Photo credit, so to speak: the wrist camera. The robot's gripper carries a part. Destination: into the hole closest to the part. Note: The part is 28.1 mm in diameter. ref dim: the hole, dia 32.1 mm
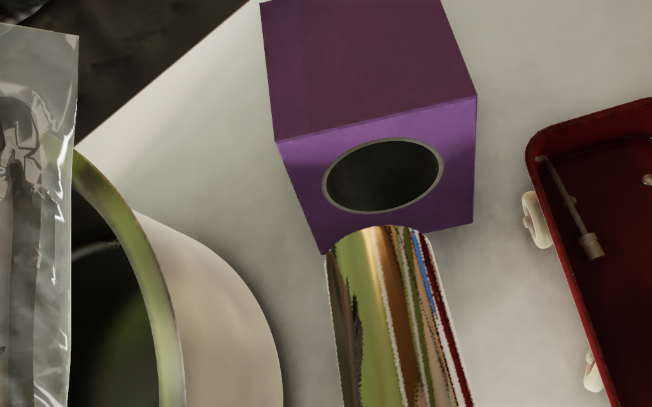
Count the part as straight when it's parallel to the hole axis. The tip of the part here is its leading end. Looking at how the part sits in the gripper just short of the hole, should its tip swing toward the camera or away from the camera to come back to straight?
Its tip should swing 5° toward the camera.
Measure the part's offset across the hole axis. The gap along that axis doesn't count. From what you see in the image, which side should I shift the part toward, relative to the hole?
The right
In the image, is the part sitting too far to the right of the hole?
No
